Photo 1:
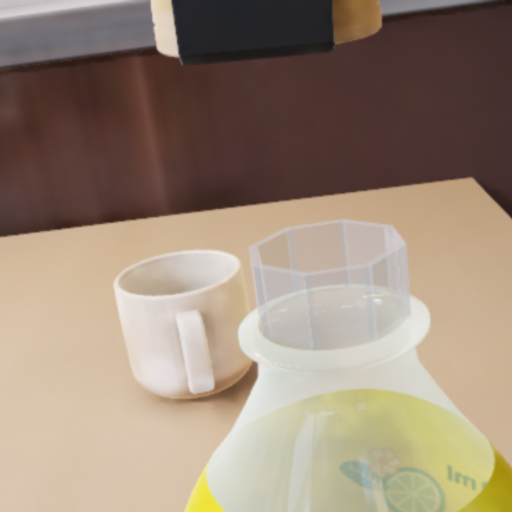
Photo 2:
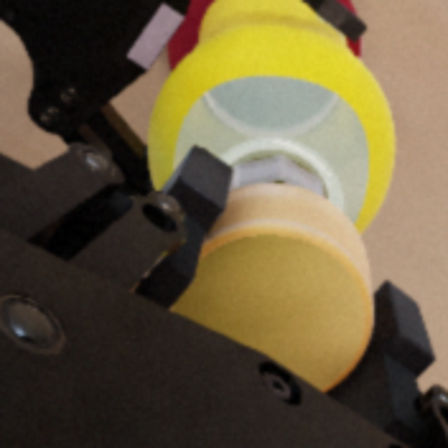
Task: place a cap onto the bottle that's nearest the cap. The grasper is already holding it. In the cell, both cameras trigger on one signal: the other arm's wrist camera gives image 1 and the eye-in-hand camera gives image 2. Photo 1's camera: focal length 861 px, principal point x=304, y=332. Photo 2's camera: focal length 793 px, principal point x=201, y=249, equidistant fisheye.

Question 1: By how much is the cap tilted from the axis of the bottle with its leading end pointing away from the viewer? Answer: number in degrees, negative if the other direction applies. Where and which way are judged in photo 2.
-1
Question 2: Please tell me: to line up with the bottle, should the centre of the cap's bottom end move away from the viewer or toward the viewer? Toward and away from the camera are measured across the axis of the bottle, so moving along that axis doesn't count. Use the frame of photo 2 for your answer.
Away
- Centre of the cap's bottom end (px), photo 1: x=270, y=39
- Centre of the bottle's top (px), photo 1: x=325, y=245
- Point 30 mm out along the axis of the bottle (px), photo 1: x=305, y=51
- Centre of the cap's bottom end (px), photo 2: x=270, y=274
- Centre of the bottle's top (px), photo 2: x=270, y=233
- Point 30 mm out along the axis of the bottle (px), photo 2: x=269, y=300
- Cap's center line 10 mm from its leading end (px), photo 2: x=269, y=303
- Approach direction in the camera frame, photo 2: [0.09, -0.39, 0.92]
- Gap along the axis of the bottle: 32.6 mm
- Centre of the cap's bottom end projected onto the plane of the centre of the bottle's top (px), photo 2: x=271, y=205
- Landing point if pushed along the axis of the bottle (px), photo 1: x=296, y=256
